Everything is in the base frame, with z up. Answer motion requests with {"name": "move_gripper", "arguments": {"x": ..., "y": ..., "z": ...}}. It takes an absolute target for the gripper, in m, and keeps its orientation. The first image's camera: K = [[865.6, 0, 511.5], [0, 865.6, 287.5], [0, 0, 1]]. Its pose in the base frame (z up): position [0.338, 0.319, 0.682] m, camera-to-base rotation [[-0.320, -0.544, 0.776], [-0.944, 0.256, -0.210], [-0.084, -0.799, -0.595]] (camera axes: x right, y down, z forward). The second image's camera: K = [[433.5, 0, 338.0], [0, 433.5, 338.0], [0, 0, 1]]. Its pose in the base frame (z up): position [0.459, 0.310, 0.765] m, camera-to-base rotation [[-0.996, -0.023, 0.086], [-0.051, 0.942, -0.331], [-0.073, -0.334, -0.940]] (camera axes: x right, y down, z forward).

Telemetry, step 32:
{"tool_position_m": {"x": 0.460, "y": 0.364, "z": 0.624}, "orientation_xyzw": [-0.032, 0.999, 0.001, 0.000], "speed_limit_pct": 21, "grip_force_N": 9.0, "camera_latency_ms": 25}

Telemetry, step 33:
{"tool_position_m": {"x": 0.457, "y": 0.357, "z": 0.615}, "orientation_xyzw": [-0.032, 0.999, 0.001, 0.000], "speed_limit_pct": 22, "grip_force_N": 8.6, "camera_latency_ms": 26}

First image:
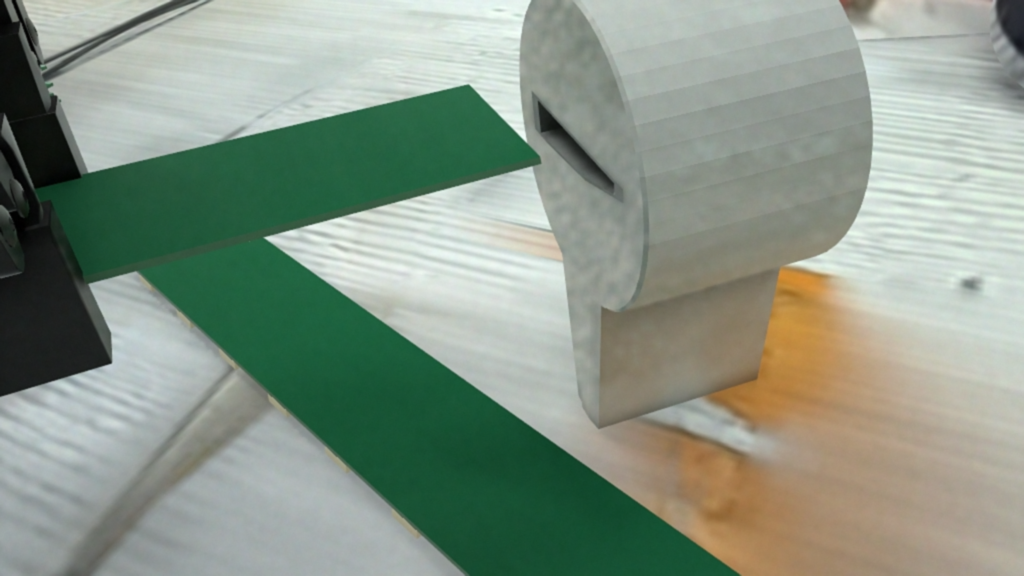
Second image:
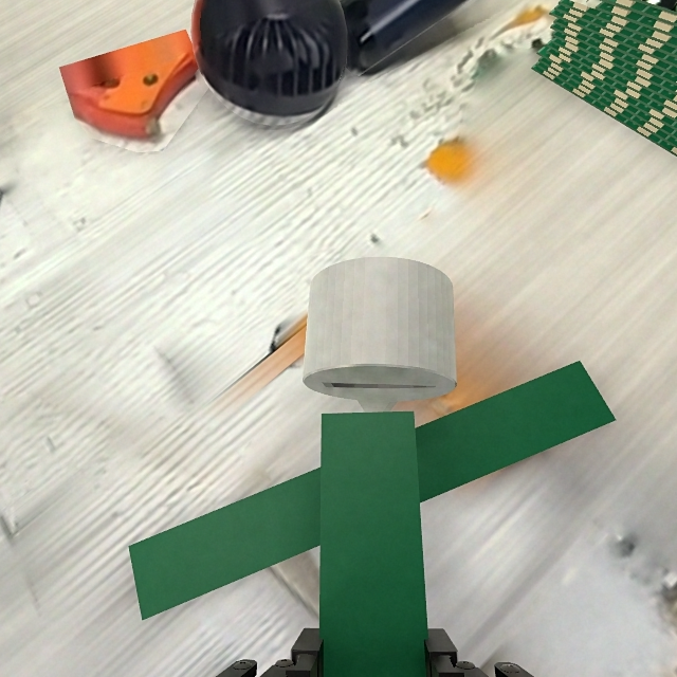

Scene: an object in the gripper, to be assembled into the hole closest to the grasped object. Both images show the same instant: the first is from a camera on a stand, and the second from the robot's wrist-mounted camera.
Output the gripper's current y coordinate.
0.357 m
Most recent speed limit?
22%
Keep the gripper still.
{"name": "move_gripper", "arguments": {"x": 0.457, "y": 0.357, "z": 0.615}}
